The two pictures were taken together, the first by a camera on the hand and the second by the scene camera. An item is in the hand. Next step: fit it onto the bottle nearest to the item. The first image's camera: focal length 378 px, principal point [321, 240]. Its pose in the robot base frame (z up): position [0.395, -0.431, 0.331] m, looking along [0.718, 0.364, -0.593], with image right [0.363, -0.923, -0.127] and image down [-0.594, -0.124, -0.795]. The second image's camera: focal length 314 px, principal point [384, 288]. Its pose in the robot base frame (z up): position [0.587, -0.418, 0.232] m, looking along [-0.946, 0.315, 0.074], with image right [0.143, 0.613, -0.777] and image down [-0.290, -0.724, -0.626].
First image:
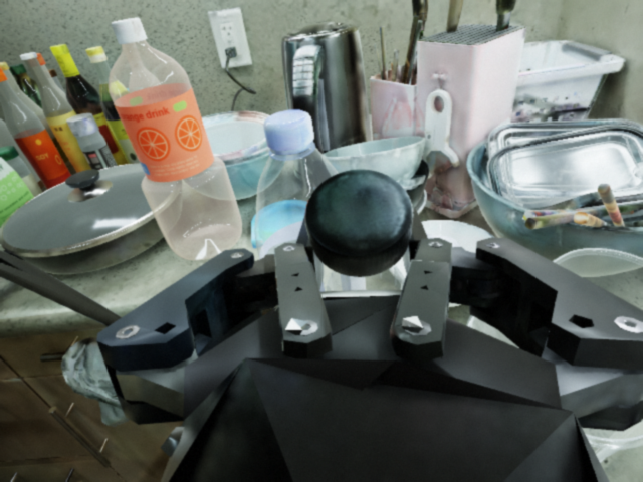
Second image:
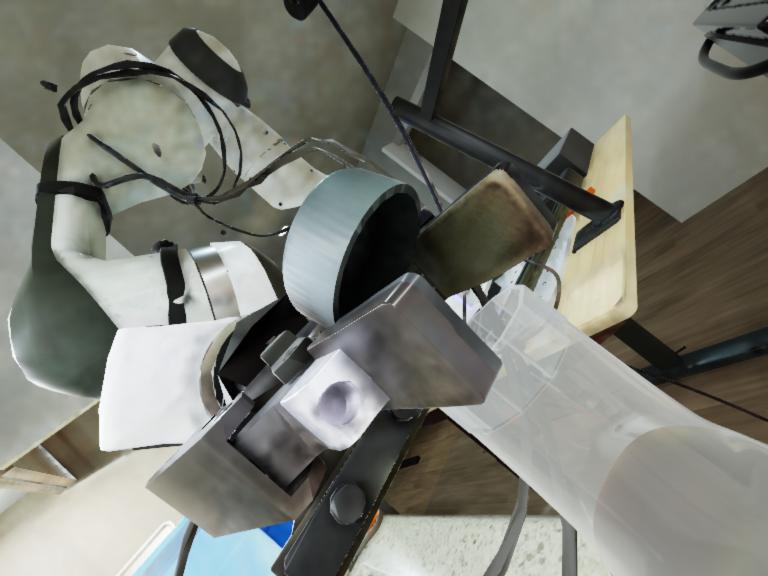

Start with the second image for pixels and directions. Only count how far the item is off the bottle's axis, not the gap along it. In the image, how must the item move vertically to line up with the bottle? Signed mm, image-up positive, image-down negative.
-0.7 mm
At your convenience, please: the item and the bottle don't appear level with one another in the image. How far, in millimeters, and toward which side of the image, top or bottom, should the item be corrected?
Toward the bottom, 0.7 mm
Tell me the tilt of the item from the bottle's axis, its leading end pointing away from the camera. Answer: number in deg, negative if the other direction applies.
-16.6
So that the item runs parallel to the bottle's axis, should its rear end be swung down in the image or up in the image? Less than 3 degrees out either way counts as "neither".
up
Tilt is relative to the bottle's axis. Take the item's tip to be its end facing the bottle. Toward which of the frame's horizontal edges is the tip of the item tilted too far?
Toward the top edge
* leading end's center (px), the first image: [359, 231]
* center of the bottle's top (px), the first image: [365, 282]
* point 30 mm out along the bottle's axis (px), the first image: [361, 228]
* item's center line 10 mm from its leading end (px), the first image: [358, 217]
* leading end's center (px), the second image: [384, 266]
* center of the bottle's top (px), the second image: [471, 339]
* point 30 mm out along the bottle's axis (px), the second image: [377, 263]
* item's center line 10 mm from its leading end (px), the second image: [352, 252]
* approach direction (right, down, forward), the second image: [0.78, 0.63, -0.07]
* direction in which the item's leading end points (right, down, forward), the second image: [0.85, 0.39, -0.36]
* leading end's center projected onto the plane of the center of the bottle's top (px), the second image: [473, 337]
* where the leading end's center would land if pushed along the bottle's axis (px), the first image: [363, 282]
